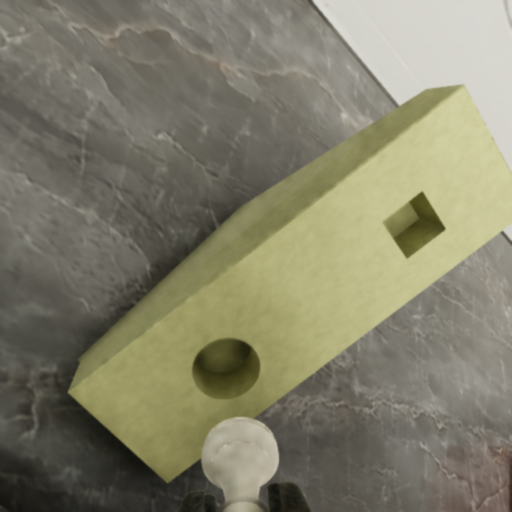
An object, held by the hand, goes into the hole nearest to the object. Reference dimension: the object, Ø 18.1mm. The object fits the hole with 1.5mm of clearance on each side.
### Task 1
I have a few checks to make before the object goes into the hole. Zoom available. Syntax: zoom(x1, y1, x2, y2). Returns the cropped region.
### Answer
zoom(60, 232, 340, 512)
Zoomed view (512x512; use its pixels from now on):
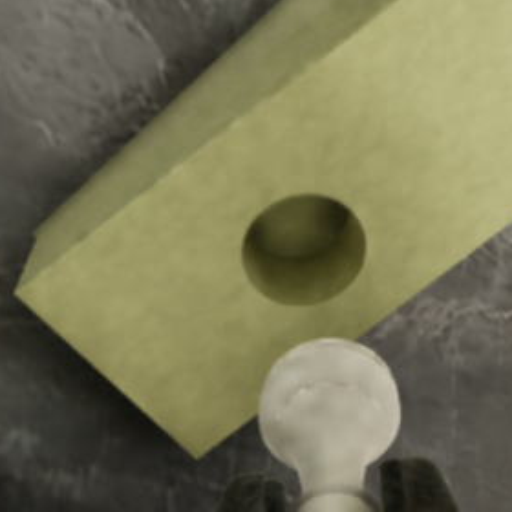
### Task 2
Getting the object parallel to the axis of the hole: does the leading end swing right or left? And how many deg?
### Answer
left, 5°
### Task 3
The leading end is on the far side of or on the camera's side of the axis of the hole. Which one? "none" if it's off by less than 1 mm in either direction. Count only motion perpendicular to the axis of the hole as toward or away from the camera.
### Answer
far side
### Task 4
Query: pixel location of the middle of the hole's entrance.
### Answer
(304, 251)
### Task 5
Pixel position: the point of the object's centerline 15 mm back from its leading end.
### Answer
(332, 479)
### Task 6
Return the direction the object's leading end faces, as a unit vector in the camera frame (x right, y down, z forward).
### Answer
[-0.06, -0.28, 0.96]
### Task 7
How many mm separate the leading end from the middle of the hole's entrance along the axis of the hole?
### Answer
34 mm
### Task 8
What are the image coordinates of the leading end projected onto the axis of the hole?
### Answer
(328, 380)
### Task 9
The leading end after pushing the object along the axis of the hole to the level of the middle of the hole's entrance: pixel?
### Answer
(305, 261)
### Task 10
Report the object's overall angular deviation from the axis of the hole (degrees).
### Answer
6°
